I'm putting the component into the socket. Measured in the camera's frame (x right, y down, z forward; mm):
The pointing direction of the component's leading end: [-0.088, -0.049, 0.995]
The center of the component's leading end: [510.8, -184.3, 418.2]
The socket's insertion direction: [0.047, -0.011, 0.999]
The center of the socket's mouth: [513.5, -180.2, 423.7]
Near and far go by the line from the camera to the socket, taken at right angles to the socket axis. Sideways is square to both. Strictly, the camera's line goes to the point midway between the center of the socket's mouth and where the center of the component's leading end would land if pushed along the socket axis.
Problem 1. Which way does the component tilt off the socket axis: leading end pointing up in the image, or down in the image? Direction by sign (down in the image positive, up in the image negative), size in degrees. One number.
-4.7
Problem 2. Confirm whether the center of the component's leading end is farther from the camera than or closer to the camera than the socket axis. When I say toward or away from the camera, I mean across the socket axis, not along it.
Closer
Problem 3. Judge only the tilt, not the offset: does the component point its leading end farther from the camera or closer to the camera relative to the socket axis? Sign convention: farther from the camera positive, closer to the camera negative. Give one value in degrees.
-6.5
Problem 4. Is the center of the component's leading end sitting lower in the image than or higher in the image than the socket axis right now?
Higher
